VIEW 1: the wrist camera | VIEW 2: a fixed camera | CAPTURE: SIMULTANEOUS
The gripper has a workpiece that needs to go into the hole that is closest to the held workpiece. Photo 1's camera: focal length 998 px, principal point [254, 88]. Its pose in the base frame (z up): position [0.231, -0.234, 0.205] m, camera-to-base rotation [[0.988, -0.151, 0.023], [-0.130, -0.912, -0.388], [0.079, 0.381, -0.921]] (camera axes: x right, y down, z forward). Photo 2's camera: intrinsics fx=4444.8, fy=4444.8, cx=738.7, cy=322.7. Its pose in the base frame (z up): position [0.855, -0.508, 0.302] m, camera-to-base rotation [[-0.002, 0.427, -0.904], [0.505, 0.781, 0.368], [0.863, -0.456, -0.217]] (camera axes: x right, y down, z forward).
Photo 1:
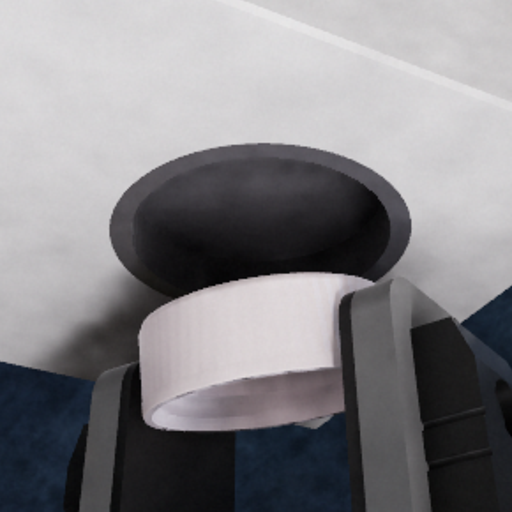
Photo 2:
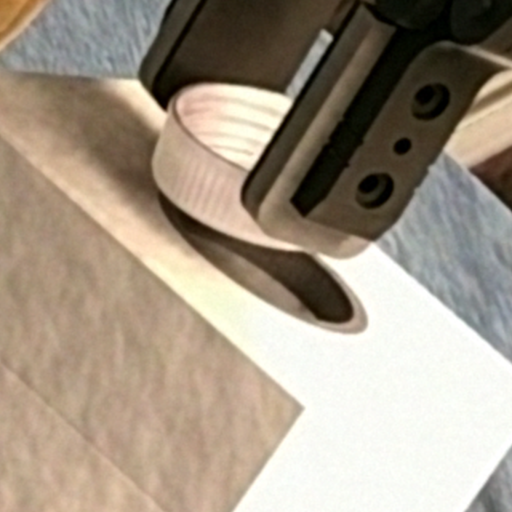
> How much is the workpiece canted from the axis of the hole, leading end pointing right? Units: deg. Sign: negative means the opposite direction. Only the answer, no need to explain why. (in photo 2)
13
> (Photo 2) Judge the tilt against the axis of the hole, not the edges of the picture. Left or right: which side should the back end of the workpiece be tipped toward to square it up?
Right
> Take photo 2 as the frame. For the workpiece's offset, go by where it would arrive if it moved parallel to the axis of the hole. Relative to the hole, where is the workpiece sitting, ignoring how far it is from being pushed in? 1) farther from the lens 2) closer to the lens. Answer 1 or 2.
2
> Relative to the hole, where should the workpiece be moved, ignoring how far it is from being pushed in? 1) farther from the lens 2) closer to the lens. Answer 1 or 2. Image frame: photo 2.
1
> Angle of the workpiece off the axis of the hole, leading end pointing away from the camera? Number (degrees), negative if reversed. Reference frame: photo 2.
8
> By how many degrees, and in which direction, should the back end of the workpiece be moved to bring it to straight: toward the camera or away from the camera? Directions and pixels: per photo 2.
8°, away from the camera
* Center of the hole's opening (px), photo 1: [260, 237]
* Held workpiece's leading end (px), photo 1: [262, 311]
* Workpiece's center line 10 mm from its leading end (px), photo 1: [274, 390]
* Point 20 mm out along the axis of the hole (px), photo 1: [263, 385]
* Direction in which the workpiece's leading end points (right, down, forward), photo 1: [-0.14, -0.87, 0.48]
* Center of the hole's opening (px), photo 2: [264, 258]
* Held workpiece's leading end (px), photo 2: [249, 199]
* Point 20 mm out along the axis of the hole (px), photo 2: [335, 154]
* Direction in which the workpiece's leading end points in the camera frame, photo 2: [-0.36, 0.85, 0.39]
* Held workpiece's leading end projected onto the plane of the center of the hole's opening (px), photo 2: [226, 234]
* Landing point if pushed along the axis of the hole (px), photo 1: [262, 266]
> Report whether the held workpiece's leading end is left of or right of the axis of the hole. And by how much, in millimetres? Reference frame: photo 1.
0.1 mm right
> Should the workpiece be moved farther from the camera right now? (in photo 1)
No
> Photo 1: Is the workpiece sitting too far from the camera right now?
Yes
